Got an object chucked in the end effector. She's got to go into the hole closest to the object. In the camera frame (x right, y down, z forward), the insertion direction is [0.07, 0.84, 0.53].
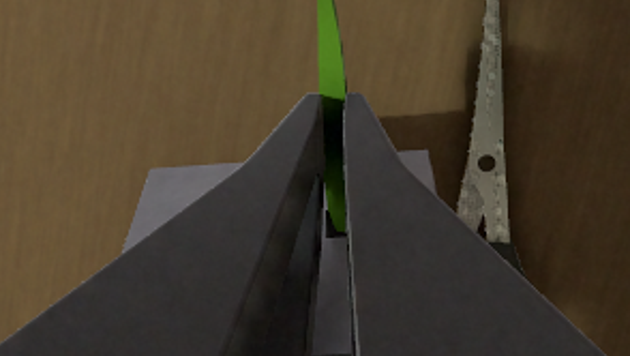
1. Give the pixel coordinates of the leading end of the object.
(342, 228)

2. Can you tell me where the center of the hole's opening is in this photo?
(351, 222)

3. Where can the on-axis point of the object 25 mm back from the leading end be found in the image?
(334, 141)

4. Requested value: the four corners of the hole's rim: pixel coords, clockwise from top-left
(325, 210), (377, 206), (379, 234), (325, 238)

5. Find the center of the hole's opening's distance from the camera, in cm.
14.0 cm

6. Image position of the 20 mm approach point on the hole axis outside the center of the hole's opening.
(345, 154)

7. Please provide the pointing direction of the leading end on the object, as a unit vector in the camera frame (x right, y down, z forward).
[0.06, 0.84, 0.55]

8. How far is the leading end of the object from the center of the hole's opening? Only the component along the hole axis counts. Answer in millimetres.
2.1 mm

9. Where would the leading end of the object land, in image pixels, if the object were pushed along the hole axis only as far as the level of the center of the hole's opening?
(342, 234)

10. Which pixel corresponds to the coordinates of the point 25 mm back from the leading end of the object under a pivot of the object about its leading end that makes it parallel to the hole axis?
(332, 140)

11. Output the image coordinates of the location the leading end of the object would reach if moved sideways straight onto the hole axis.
(351, 215)

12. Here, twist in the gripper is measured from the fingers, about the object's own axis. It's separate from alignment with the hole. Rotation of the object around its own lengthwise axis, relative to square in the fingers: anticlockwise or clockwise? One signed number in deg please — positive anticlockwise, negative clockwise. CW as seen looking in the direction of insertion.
-7

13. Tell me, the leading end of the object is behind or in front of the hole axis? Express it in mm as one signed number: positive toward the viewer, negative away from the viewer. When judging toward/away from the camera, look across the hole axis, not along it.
3.1

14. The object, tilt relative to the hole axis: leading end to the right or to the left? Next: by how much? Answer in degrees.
1° left

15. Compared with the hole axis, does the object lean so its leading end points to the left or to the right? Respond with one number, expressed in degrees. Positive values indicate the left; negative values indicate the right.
1

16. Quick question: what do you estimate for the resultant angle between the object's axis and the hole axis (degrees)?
1
